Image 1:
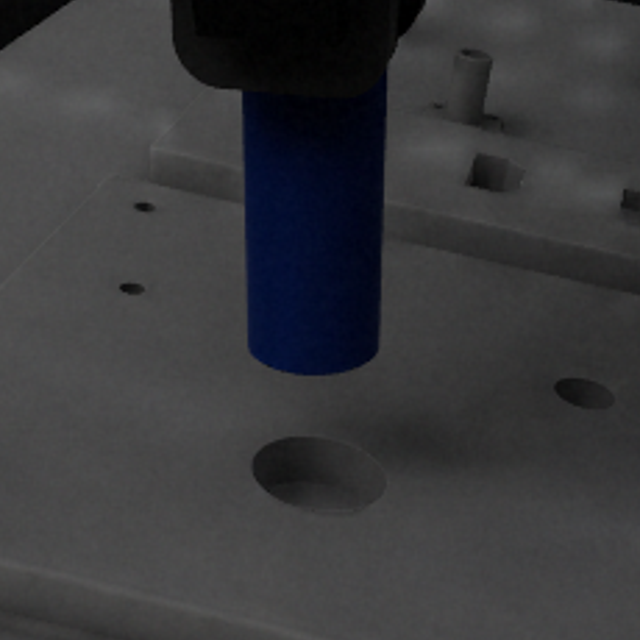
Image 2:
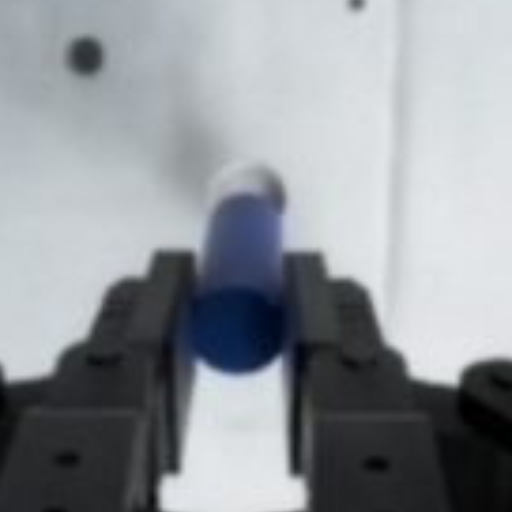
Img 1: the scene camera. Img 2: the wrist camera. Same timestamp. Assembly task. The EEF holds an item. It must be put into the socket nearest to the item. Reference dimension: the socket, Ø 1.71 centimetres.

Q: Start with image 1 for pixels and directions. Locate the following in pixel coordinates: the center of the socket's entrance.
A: (319, 472)
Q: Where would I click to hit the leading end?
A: (313, 348)
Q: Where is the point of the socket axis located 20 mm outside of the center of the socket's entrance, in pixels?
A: (342, 334)
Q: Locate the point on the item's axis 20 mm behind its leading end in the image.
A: (314, 189)
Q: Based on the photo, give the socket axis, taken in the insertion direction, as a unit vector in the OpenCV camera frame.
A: [-0.16, 0.81, 0.56]
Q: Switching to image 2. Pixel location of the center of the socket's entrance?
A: (247, 198)
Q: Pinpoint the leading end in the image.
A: (245, 228)
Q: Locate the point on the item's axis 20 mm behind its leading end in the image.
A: (242, 264)
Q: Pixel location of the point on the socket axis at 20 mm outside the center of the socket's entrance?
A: (246, 215)
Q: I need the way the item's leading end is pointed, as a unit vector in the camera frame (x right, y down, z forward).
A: [-0.01, -0.30, 0.95]
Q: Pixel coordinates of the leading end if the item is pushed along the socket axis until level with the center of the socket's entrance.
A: (245, 212)
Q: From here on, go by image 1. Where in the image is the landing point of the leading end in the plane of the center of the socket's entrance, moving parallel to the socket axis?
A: (295, 464)
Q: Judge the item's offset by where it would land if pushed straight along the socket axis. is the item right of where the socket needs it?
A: no
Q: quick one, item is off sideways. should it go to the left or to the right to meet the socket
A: to the right
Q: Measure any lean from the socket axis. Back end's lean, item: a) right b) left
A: b
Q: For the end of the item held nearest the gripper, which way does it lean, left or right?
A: left
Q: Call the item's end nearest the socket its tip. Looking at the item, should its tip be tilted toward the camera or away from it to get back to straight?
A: away
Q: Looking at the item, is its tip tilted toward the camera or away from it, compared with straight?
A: toward
